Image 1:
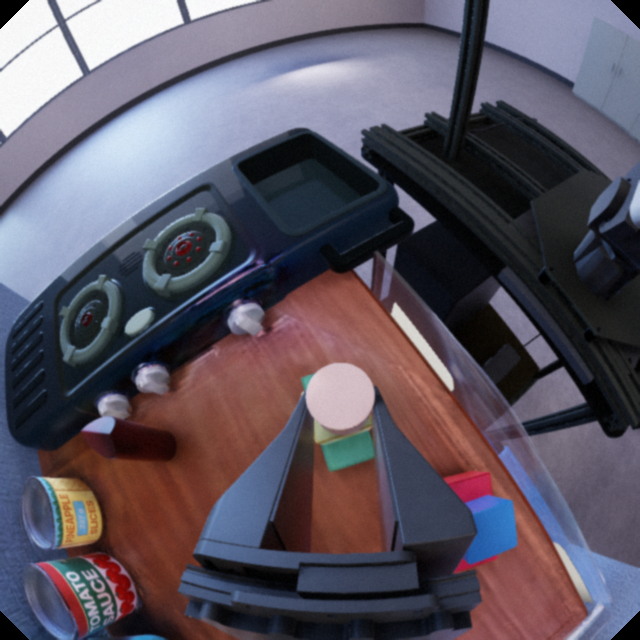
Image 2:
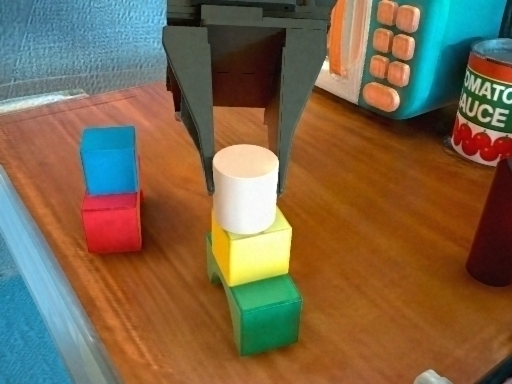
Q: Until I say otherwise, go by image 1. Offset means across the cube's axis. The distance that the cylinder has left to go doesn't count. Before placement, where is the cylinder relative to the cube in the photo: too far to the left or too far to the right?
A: It's too far to the right.
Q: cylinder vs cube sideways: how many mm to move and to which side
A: 3 mm, left
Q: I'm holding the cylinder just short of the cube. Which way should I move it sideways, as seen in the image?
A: Left.
